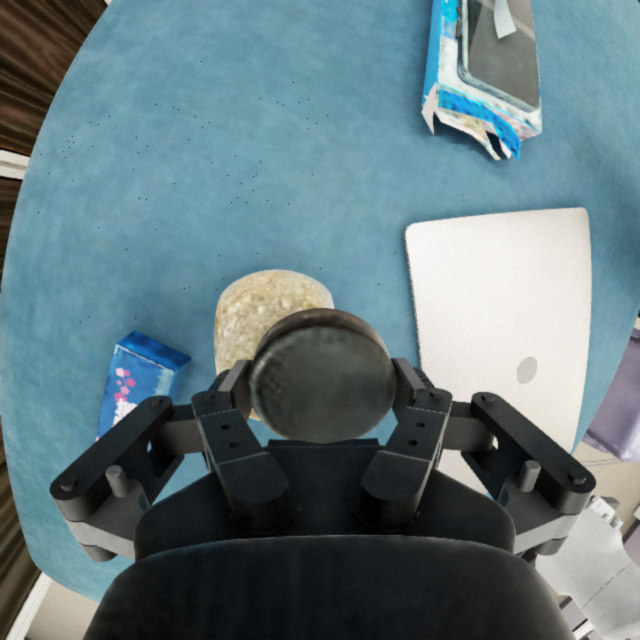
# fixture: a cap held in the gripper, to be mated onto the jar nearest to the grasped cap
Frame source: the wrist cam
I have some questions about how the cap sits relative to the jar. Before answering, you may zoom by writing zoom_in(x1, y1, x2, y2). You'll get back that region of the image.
zoom_in(170, 150, 500, 480)
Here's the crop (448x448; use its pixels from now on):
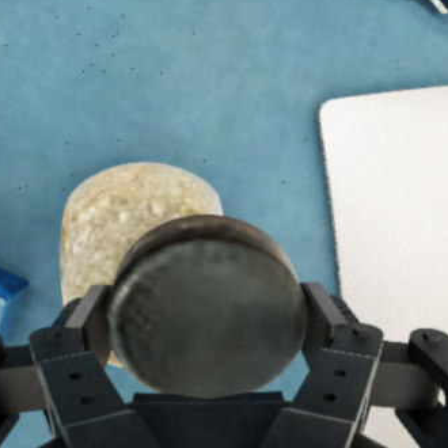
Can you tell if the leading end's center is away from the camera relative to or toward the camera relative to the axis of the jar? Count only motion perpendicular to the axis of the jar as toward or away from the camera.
Toward
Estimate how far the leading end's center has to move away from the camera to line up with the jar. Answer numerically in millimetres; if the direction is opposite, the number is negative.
4.5
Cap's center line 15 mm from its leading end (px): (206, 325)
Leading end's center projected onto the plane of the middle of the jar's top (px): (202, 290)
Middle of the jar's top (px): (143, 308)
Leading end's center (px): (205, 300)
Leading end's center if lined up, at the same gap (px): (142, 319)
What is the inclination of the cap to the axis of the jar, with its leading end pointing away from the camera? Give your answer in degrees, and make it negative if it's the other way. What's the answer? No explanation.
-9
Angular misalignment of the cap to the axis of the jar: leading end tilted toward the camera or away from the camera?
Toward
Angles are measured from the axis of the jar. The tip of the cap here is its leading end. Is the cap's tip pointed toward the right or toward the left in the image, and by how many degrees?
Toward the right, 7°
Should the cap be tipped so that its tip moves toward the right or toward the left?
Its tip should move toward the left.
